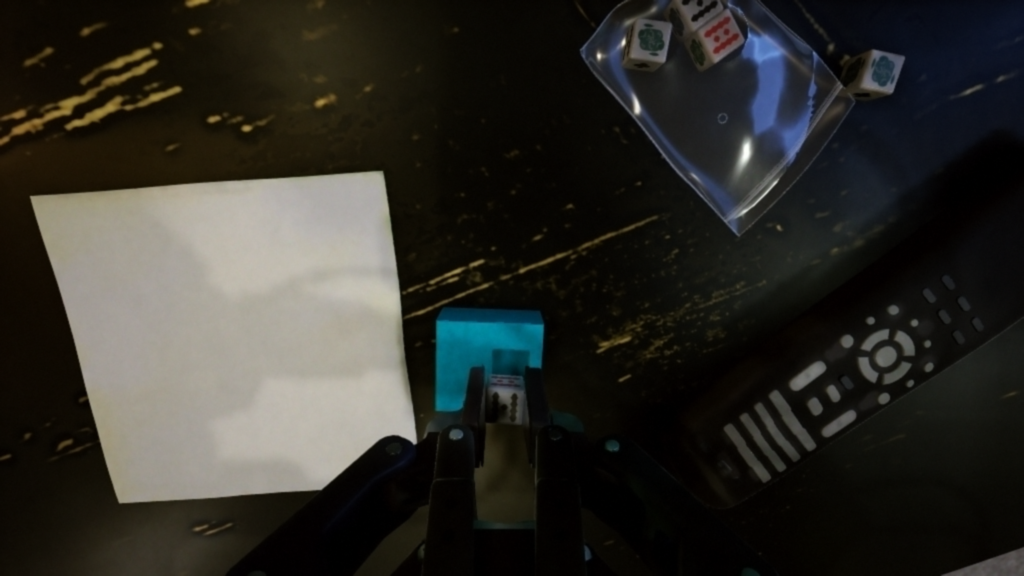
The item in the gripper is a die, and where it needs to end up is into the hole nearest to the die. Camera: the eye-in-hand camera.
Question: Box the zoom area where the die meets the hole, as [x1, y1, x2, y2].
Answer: [470, 320, 590, 440]
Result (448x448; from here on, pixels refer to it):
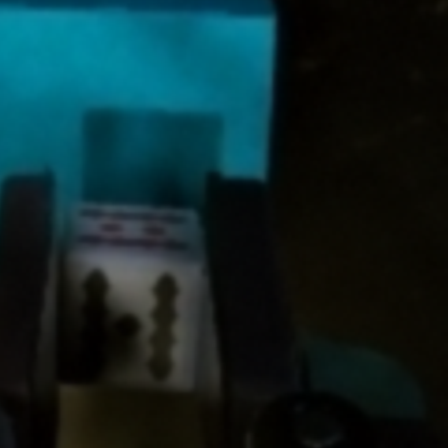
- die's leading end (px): (128, 265)
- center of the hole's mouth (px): (150, 177)
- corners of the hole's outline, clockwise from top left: (81, 107), (225, 112), (218, 246), (77, 241)
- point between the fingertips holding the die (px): (129, 248)
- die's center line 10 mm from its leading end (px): (127, 303)
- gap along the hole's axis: 12.1 mm
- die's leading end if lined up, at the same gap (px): (152, 215)
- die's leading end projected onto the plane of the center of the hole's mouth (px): (128, 224)
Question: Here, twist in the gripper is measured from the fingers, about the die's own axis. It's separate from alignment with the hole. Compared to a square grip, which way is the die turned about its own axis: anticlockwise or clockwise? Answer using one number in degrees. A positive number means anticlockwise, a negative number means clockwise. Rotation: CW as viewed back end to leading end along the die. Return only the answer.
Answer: -3
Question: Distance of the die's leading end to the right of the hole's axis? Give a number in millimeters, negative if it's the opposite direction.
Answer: -2.9
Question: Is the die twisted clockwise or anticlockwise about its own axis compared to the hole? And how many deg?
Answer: 2 deg clockwise
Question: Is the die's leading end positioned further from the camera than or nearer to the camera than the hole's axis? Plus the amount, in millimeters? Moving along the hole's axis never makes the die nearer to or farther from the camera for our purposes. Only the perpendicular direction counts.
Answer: 6.2 mm further
